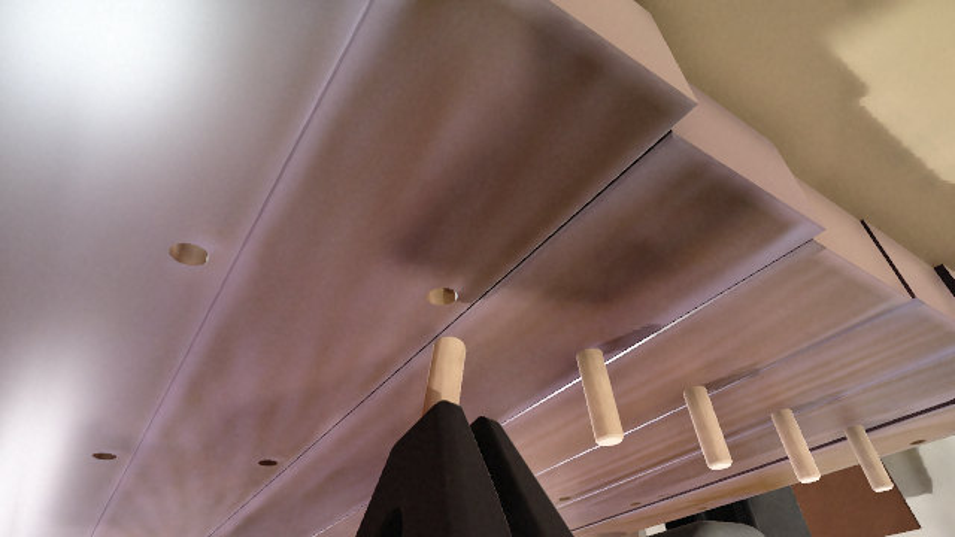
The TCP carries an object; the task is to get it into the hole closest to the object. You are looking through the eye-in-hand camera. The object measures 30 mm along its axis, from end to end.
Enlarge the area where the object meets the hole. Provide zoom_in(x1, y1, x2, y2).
zoom_in(360, 250, 540, 430)
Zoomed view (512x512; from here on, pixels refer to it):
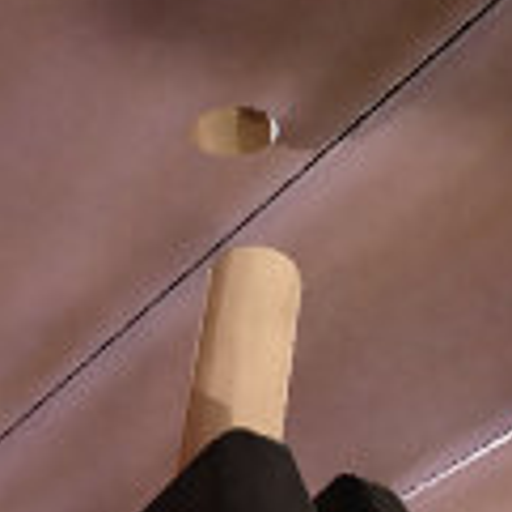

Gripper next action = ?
Tilt the object's tail end 11° right and 3° away from the camera, pivoting on its leading end. Shift the object 1 mm left and 4 mm towards the camera. Then guide it straight in.
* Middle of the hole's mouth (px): (234, 131)
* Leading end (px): (257, 266)
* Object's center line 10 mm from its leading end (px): (233, 417)
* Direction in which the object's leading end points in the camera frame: [0.10, -0.77, 0.63]
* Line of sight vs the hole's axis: 56°
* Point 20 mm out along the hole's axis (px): (253, 438)

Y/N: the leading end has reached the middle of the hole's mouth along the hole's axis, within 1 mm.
No
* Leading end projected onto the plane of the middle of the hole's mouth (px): (250, 163)
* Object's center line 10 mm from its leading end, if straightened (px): (267, 420)
